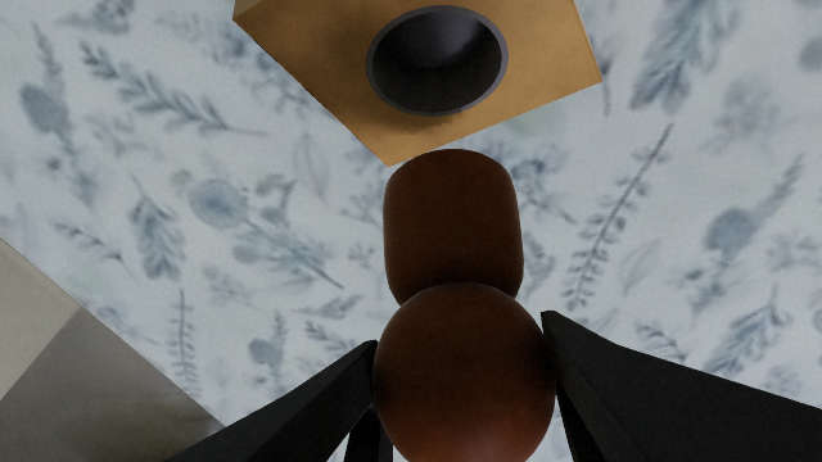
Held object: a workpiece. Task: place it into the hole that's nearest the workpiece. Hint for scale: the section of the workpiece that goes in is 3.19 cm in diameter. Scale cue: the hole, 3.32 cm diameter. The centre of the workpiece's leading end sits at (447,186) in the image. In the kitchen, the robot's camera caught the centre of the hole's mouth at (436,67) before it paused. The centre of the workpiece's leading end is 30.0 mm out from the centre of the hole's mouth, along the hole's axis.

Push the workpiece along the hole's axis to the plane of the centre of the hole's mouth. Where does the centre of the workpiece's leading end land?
(439,97)

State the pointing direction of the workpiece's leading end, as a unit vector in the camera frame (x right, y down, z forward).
[-0.03, -0.84, 0.54]

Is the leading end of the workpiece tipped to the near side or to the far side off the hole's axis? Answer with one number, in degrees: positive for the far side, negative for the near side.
+2

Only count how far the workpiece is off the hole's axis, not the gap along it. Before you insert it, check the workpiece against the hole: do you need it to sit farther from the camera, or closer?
Closer

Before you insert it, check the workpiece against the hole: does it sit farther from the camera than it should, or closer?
Farther

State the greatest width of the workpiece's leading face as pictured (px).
123 px

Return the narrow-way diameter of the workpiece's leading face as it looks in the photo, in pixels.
74 px

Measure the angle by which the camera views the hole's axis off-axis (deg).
43°

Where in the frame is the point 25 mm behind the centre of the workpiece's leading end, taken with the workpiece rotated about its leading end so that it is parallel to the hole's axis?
(456,278)

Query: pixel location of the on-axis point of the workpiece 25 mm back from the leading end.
(454,276)

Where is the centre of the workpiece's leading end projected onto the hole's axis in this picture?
(445,159)

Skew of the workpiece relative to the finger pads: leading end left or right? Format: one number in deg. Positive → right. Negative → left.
+3
